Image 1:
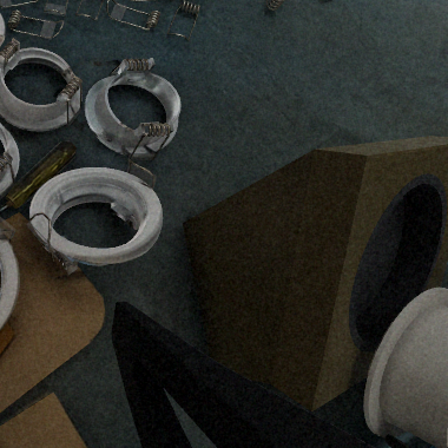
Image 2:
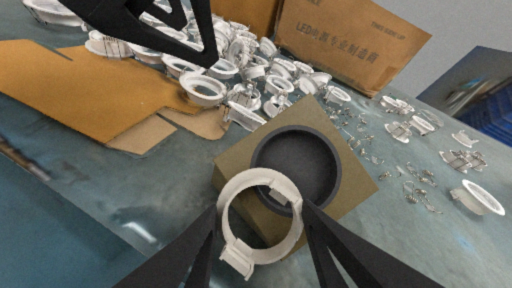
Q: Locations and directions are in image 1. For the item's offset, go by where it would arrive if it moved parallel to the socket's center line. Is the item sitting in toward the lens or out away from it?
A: out

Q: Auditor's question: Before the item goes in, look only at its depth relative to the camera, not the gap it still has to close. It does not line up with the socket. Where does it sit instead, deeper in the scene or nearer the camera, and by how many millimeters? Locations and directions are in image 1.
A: Deeper in the scene, 22 mm

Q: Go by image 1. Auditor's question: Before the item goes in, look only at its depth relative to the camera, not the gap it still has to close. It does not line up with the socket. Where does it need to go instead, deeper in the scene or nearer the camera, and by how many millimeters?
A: Nearer the camera, 22 mm

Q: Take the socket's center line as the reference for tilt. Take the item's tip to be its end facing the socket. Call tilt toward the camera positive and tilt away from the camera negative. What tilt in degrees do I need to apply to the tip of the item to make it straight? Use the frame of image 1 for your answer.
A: +5°

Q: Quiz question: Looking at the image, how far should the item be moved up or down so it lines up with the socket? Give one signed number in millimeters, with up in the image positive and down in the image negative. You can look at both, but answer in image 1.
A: +33 mm

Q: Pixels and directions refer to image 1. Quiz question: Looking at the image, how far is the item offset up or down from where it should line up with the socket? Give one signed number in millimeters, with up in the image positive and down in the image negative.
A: -33 mm

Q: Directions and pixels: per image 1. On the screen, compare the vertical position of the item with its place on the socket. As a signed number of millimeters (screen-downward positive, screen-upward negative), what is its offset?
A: +33 mm
